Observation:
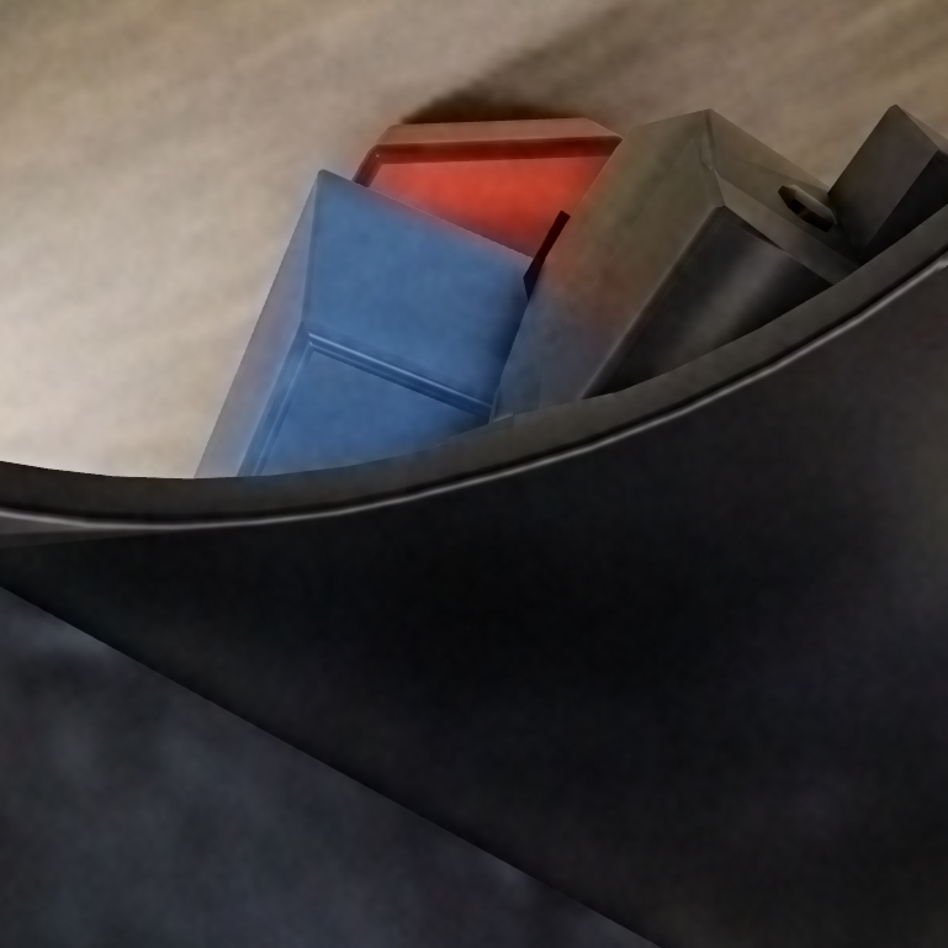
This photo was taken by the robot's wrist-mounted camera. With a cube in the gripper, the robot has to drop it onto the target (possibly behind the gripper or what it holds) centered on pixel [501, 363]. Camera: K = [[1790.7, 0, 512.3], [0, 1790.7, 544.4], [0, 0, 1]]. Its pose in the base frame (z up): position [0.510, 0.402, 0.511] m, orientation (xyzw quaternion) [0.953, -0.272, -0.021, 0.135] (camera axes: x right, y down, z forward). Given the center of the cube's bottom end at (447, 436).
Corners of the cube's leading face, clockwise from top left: (320, 164), (734, 341), (557, 671), (169, 528)
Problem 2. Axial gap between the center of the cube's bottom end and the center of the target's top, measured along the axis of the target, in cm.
Hard to tell when looking along the axis: about 1.90 to 3.60 cm. A side view would settle it.
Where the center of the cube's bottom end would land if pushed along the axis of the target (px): (447, 358)
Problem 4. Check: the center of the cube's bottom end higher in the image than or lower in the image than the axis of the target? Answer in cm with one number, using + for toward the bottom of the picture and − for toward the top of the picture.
-0.04
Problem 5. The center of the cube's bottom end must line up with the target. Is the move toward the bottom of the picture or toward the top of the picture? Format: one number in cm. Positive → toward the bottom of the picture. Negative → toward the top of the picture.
0.04
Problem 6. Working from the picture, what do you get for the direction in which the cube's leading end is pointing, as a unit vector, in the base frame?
[0.08, 0.18, -0.98]
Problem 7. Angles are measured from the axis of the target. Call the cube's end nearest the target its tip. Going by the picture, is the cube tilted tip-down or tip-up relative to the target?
tip-up
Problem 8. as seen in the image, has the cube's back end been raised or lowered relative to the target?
it's been lowered.
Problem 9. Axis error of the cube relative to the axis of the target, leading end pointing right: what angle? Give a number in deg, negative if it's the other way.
-1
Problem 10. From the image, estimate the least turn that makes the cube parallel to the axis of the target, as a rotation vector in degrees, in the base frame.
[-10, 5, 0]
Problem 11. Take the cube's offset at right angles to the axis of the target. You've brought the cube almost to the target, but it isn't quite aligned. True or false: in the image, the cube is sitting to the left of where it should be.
True
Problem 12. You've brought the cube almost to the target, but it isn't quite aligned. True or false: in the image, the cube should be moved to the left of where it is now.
False
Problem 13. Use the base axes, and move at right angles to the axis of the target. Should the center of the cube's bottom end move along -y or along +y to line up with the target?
-y
